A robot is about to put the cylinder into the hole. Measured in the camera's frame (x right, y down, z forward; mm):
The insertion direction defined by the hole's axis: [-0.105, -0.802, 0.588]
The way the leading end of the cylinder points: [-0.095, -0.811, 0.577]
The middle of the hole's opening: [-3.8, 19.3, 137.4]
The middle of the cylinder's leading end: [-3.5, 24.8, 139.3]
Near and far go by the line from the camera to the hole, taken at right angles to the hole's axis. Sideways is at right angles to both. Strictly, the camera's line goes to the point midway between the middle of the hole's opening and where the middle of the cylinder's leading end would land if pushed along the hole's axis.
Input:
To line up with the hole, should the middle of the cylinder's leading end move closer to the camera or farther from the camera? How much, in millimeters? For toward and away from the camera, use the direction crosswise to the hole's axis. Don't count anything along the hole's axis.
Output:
5 mm closer

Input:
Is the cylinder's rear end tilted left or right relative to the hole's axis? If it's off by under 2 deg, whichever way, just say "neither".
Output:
neither

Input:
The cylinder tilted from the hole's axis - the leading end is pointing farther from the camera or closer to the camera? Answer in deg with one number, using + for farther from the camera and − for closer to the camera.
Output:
-1
